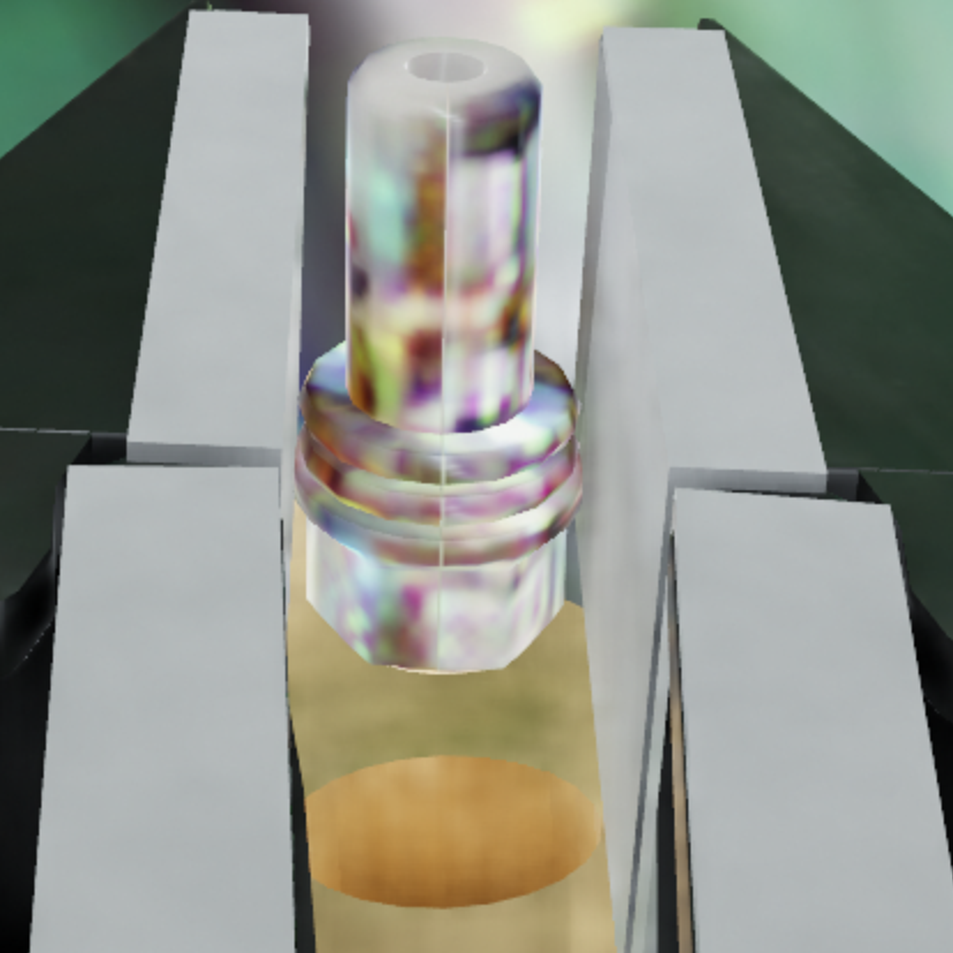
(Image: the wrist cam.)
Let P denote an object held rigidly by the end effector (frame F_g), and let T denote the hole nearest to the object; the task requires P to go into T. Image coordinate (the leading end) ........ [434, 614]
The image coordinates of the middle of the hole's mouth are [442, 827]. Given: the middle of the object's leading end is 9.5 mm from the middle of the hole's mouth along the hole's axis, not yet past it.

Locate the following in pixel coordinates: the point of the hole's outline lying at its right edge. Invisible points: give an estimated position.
[601, 821]

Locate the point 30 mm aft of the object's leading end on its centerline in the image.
[445, 85]

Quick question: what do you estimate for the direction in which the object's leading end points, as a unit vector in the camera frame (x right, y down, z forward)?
[0.00, 0.96, 0.29]

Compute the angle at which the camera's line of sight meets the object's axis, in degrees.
57°

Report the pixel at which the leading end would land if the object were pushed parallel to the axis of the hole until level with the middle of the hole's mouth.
[445, 785]

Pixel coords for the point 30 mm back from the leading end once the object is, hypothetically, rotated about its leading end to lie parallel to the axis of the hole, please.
[399, 55]

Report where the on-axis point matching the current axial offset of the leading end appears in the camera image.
[431, 651]

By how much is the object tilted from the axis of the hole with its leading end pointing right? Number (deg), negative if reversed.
-4

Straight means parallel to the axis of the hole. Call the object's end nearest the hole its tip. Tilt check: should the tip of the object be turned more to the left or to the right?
right

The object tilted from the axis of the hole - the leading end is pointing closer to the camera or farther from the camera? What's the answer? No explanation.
Farther

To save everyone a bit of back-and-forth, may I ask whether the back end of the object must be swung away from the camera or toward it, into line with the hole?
Away

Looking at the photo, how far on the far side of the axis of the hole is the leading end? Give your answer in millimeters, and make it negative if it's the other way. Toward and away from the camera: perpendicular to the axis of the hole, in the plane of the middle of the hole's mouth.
4.7

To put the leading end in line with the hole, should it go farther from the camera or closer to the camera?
Closer
